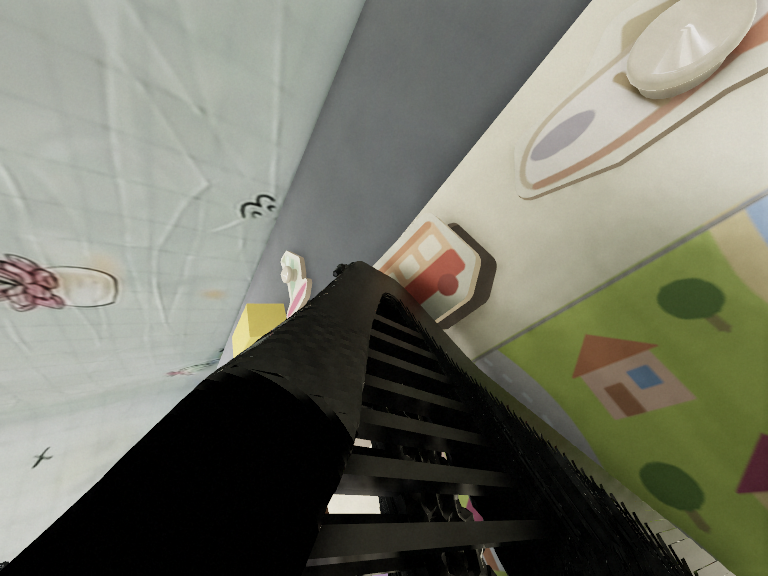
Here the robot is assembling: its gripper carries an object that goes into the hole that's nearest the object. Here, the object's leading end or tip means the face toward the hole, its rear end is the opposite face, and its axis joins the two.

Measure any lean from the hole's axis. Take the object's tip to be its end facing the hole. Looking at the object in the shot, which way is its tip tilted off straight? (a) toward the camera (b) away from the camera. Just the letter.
b
